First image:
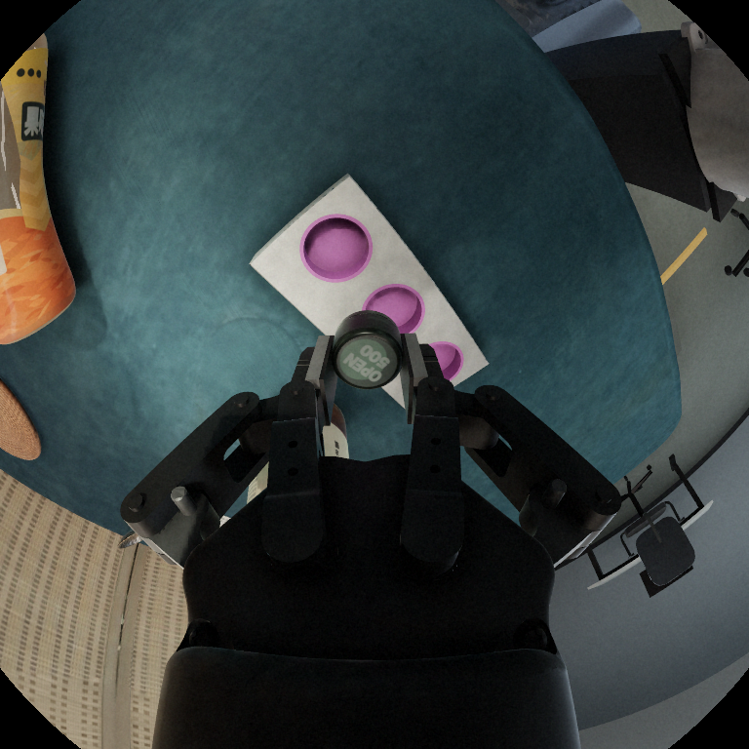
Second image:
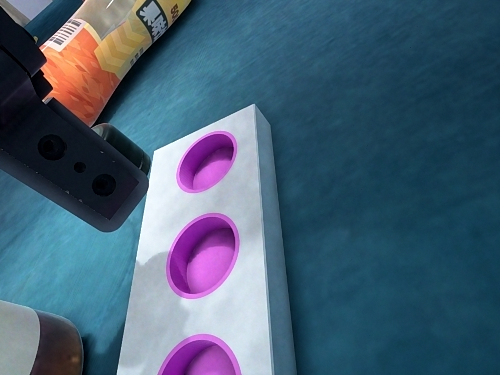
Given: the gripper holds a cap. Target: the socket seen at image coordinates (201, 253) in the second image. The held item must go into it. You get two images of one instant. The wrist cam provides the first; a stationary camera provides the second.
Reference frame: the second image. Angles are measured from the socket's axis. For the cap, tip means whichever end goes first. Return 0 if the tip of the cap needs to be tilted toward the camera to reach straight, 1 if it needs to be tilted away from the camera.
1
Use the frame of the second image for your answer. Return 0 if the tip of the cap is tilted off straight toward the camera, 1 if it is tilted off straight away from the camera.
0
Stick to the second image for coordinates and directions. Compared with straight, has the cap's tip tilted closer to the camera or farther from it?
Closer to the camera.
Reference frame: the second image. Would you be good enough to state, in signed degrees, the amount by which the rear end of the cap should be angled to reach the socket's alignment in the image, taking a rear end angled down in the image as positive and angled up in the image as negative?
+3°
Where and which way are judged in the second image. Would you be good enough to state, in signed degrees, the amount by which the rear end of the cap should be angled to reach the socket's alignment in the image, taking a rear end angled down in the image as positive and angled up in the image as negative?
+3°
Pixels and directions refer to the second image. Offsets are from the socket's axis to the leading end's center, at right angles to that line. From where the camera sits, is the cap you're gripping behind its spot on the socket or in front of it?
Behind
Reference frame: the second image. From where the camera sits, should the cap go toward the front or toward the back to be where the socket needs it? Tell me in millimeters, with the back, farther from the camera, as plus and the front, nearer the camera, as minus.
-19 mm
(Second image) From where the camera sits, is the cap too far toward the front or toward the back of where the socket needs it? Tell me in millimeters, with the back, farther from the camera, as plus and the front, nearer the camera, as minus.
+19 mm
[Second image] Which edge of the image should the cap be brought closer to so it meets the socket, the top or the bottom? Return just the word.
bottom
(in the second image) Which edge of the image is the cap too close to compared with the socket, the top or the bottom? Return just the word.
top
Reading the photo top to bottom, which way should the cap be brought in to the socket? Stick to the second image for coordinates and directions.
Toward the bottom
